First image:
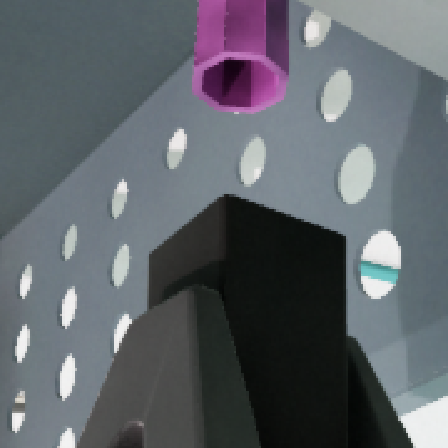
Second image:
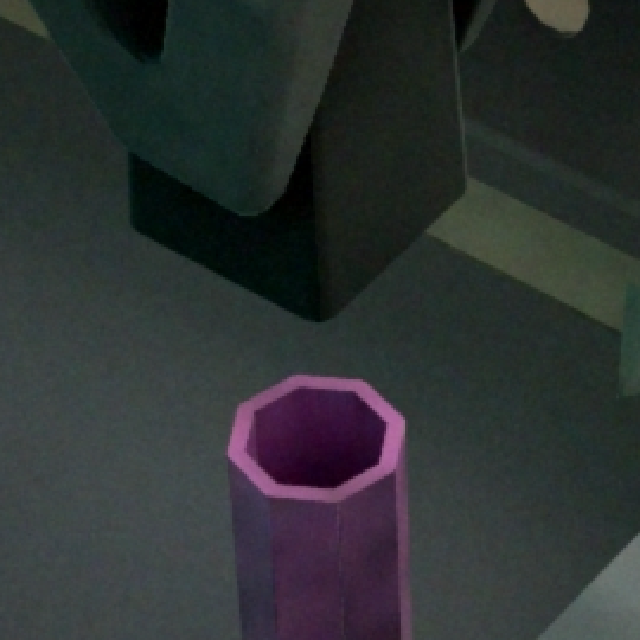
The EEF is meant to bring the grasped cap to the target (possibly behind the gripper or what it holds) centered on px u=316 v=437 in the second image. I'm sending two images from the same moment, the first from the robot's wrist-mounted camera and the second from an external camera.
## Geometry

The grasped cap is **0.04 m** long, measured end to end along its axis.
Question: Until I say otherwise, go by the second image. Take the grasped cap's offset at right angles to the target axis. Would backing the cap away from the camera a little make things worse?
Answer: No
